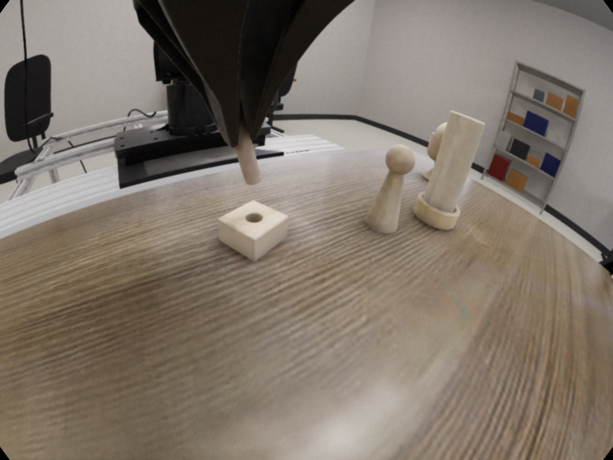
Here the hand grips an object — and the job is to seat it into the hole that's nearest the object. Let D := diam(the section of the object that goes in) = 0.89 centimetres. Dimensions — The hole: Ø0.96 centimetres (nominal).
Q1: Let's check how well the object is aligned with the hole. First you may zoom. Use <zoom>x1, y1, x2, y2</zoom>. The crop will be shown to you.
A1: <zoom>180, 130, 310, 260</zoom>
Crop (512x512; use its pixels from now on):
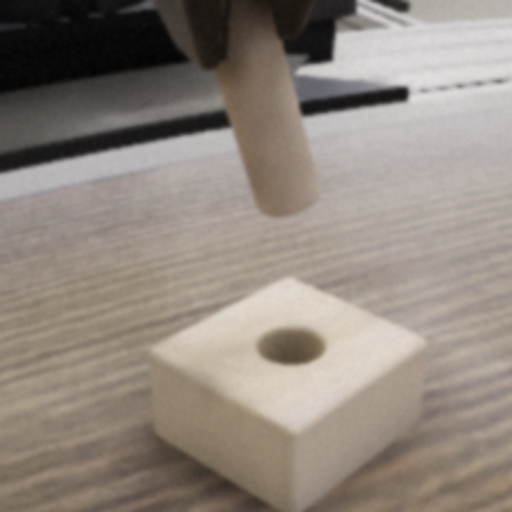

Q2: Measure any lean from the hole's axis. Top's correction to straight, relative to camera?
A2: 6° away from the camera.

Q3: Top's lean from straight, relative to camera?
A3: 6° toward the camera.

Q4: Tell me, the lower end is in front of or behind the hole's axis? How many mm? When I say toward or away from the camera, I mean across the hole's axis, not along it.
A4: In front, 0.6 mm

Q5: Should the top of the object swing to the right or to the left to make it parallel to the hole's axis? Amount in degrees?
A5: Right, 16°

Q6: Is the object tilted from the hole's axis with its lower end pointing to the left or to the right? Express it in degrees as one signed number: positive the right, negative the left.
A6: +16

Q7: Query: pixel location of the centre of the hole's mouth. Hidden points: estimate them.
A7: [290, 343]

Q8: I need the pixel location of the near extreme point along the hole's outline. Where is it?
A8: [290, 362]

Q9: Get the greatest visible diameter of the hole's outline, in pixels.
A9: 68 px

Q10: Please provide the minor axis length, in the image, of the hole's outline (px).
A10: 37 px

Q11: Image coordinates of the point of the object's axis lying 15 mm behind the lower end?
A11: [261, 99]

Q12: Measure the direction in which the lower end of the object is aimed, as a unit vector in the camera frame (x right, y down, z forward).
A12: [0.13, 0.73, 0.67]

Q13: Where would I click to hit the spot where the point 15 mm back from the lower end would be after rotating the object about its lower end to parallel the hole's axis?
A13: [294, 92]

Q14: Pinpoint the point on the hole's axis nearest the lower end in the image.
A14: [294, 198]

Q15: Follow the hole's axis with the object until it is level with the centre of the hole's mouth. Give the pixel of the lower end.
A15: [286, 345]
